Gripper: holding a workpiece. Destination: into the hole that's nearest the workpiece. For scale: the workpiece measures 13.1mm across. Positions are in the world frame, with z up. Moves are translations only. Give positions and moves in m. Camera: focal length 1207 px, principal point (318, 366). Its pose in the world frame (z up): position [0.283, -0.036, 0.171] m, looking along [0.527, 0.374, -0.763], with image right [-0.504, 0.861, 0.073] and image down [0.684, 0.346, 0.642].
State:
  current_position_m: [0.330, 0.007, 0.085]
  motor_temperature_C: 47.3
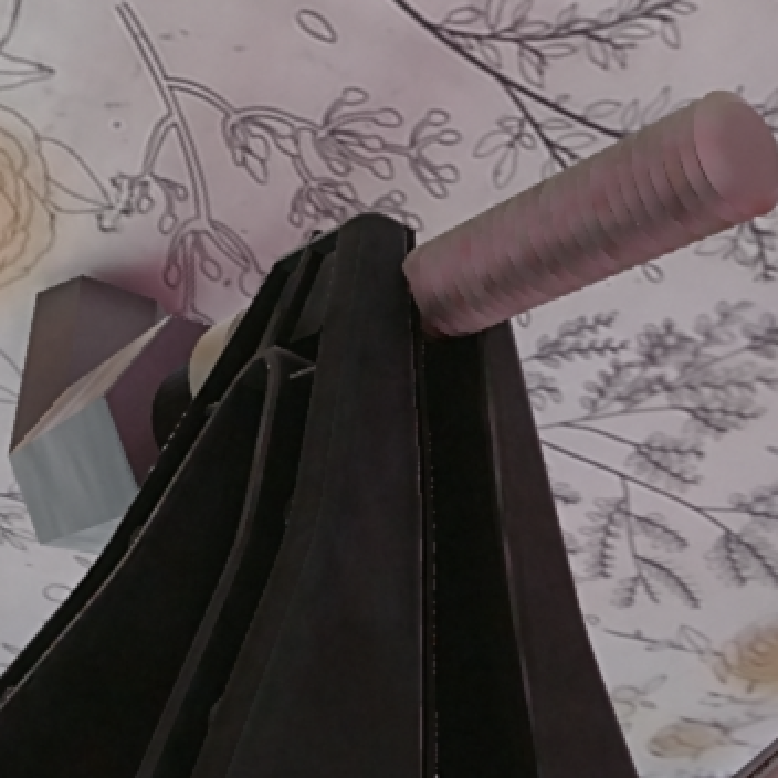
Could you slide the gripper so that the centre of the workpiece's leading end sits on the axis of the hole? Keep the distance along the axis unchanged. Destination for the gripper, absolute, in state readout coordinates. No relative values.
[0.329, 0.012, 0.084]
